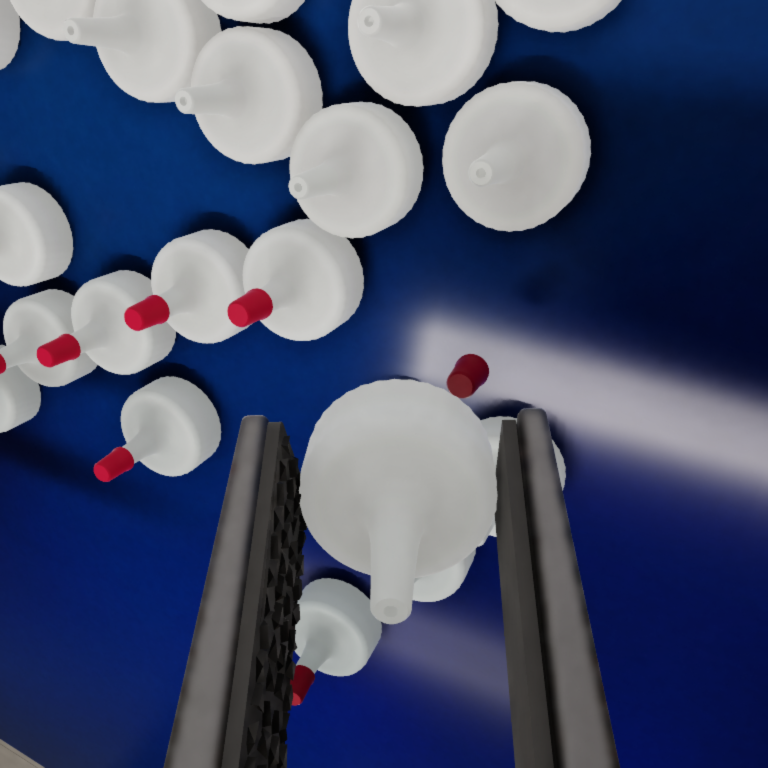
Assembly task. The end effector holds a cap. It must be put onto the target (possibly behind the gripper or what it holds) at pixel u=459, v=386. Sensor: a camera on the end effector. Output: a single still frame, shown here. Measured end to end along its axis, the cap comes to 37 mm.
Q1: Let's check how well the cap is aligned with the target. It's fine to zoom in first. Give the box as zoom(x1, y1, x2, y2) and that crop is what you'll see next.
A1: zoom(190, 320, 510, 640)
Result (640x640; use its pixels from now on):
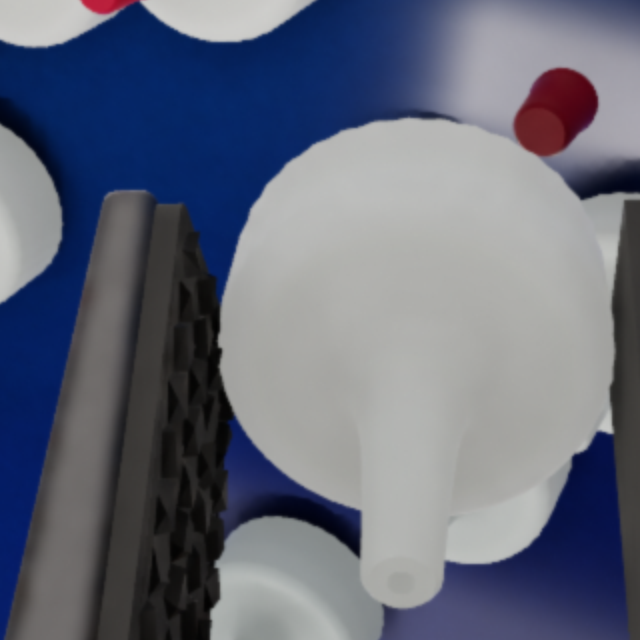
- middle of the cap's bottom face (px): (418, 281)
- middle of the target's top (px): (539, 132)
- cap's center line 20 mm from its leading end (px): (410, 419)
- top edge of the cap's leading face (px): (420, 115)
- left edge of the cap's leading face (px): (236, 278)
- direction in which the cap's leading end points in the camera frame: [0.05, -0.43, 0.90]
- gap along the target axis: 36.5 mm
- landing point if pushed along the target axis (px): (537, 129)
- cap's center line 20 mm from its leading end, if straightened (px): (325, 402)
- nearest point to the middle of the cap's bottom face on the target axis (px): (422, 285)
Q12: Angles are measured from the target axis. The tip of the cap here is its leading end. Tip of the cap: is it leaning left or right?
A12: Left.
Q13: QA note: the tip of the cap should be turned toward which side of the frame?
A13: Right
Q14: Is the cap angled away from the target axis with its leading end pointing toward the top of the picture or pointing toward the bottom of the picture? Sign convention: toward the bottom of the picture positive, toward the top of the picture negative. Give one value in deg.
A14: -2
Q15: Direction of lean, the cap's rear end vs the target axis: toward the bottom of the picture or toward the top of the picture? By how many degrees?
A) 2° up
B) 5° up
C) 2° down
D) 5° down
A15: C
